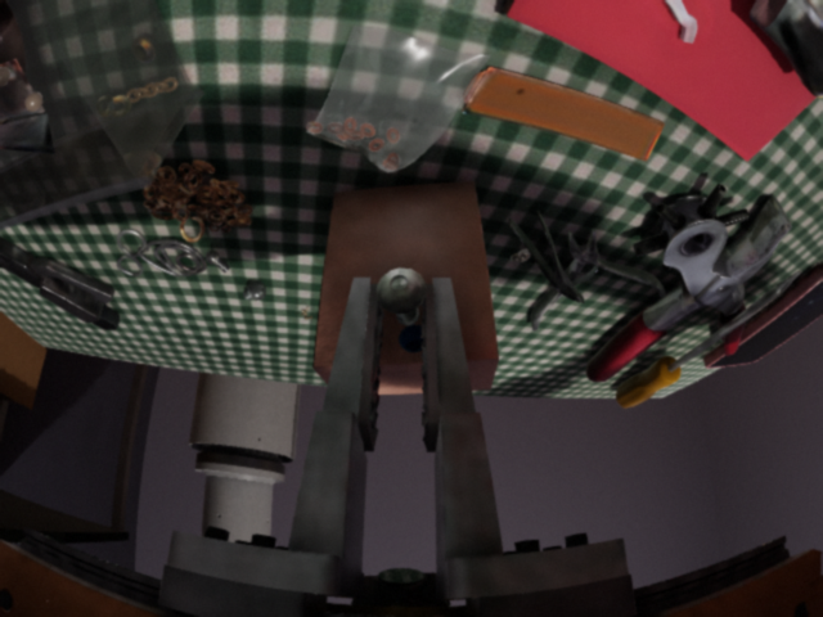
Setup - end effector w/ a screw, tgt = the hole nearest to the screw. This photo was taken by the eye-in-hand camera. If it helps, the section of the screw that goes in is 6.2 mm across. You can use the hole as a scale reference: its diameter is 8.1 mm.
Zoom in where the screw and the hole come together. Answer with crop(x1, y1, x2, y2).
crop(350, 260, 480, 390)
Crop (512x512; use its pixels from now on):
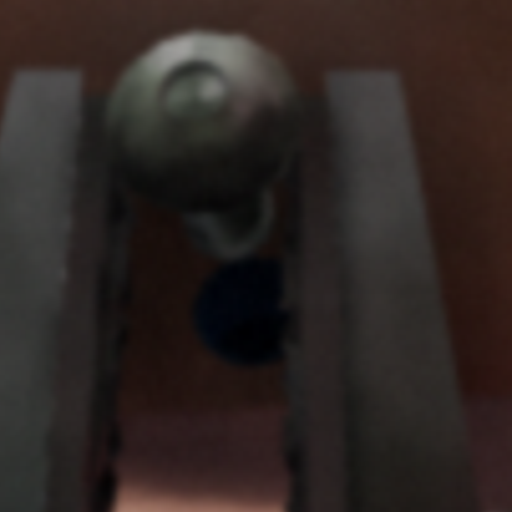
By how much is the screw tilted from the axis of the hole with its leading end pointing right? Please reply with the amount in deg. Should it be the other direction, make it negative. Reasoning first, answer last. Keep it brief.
Leading end at [230, 219]
10 mm back along its center line: [208, 141]
If it were straight, that would be at [214, 143]
The difference has a component of 5.1 px left
At about 16.27 px/mm, that's 5.1 / 16.27 = 0.3 mm
Its tail end leans asin(0.3 / 10) = 2° that way, so its leading end points right
So: +2
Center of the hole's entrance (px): [254, 310]
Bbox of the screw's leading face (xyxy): [186, 179, 275, 260]
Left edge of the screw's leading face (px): [185, 230]
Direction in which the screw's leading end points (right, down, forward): [0.13, 0.49, 0.86]
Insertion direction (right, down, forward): [0.10, 0.48, 0.87]
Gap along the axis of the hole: 14.8 mm
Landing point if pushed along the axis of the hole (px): [250, 312]
